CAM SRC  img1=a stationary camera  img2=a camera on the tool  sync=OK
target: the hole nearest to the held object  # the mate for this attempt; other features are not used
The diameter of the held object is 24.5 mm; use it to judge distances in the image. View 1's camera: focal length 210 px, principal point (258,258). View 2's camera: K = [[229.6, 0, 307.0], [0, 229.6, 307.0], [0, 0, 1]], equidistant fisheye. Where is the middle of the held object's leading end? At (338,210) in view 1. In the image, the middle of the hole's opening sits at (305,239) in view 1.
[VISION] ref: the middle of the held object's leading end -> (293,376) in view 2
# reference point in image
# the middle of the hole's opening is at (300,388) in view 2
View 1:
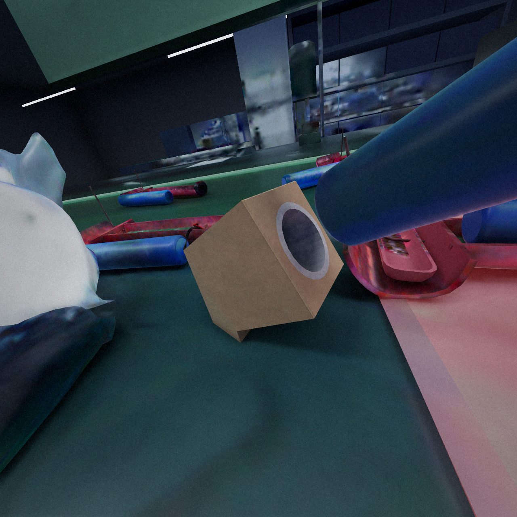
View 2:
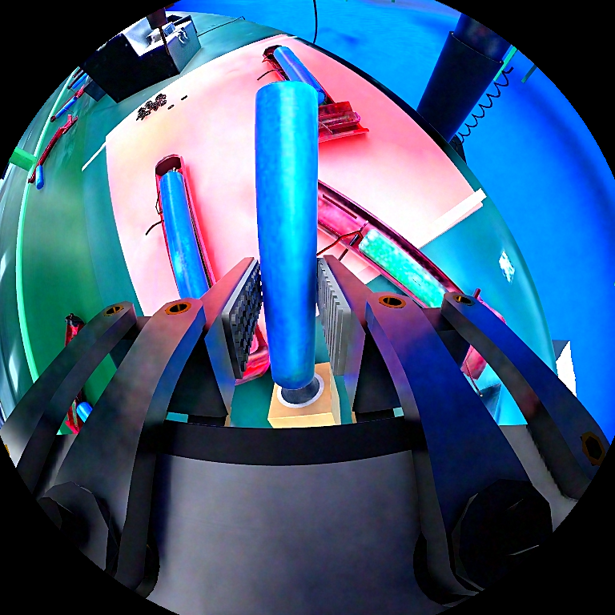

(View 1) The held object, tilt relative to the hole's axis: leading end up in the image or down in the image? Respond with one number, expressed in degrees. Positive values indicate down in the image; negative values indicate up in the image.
-3

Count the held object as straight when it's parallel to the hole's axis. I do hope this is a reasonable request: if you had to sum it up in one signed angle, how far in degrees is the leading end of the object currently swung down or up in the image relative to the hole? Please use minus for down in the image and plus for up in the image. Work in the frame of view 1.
+3°

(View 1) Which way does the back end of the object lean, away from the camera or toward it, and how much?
Toward the camera, 14 degrees.

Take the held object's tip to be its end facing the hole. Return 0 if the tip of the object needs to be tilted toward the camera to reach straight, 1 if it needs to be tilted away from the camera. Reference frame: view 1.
0

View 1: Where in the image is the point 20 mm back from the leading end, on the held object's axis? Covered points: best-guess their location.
(407,177)

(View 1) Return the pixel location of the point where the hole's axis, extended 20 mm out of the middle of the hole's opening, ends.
(357,214)

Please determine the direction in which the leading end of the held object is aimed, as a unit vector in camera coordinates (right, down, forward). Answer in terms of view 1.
[-0.51, 0.21, 0.83]

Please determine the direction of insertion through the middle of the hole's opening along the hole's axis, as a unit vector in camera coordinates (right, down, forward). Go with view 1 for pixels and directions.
[-0.66, 0.33, 0.68]

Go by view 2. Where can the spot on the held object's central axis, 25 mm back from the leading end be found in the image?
(291,342)

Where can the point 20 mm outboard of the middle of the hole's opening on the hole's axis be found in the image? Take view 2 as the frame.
(291,366)

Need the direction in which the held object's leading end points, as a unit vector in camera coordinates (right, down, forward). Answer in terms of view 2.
[0.00, 0.88, 0.48]

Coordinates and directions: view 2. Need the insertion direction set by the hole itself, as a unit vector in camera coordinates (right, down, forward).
[0.24, 0.85, 0.47]

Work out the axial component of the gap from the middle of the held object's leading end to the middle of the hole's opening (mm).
16

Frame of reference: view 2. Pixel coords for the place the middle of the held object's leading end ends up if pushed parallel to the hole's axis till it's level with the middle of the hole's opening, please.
(300,392)

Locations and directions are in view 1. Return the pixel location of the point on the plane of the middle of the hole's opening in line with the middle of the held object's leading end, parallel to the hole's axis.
(299,231)

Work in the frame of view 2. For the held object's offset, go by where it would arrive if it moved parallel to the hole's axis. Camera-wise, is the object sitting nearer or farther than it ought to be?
nearer

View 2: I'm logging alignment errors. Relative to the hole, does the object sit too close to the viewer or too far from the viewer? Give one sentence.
It sits too close to the viewer.
